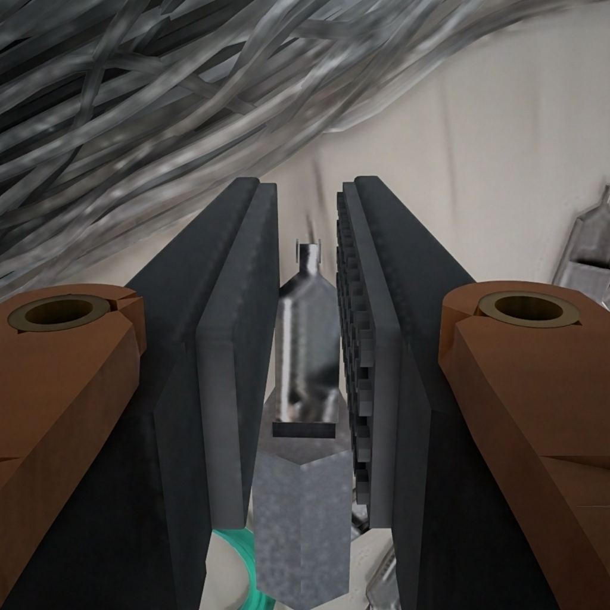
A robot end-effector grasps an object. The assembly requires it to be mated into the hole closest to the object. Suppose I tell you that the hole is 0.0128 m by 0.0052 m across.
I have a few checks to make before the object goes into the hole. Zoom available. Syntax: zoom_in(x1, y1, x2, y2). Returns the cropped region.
zoom_in(170, 160, 510, 500)
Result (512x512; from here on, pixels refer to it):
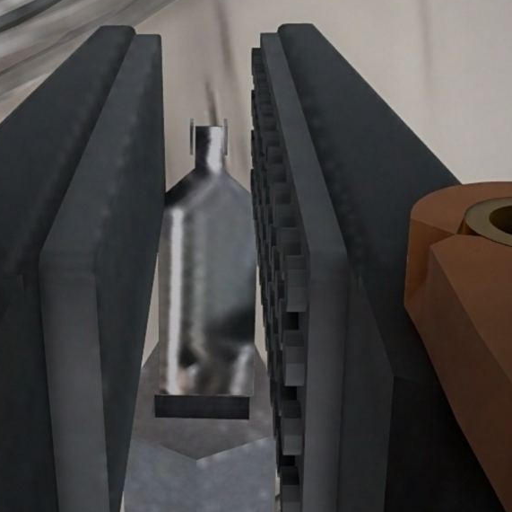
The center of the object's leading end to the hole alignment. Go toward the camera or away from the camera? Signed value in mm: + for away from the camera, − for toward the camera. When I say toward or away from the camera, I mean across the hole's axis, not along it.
-0.5
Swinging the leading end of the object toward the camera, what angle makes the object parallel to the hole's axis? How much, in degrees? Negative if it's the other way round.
-4
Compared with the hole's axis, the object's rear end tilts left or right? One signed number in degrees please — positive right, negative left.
+1
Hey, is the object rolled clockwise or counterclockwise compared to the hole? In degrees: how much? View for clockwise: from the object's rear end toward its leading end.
Counterclockwise, 3°
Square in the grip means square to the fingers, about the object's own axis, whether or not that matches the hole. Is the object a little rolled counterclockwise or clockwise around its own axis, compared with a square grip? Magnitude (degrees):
Counterclockwise, 1°
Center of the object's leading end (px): [206, 386]
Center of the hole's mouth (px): [200, 407]
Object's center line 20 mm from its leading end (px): [207, 242]
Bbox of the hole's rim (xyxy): [150, 394, 249, 419]
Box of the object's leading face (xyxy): [159, 378, 253, 395]
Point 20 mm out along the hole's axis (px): [200, 269]
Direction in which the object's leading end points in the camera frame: [-0.01, 0.95, 0.31]
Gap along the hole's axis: 2.8 mm
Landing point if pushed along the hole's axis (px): [206, 405]
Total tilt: 4°
